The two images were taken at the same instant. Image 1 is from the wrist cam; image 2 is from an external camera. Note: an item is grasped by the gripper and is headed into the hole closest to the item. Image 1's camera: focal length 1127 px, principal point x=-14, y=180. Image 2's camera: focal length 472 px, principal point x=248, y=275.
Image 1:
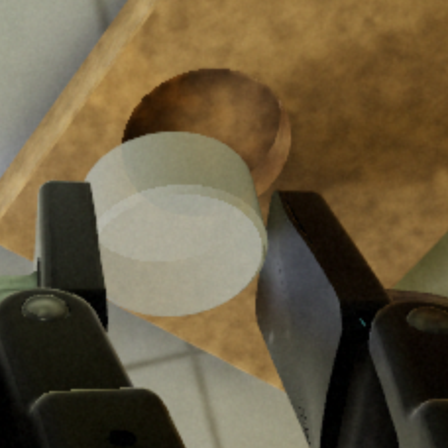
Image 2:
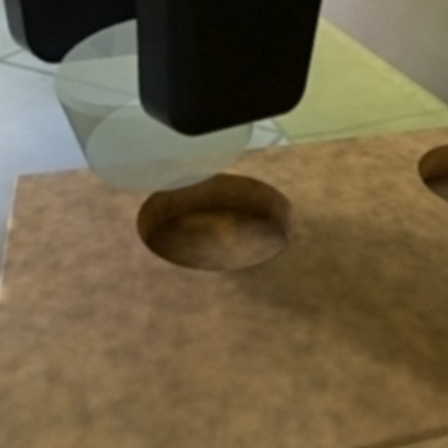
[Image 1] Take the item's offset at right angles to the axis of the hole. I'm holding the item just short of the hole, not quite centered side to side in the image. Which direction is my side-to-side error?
Leftward.
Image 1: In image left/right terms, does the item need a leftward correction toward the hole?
No
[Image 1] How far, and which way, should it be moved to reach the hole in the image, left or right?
8 mm right
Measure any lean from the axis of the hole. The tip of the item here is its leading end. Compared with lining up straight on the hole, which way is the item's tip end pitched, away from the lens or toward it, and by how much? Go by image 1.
Toward the lens, 10°
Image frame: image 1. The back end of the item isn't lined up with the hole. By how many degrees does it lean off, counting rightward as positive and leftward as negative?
-3°
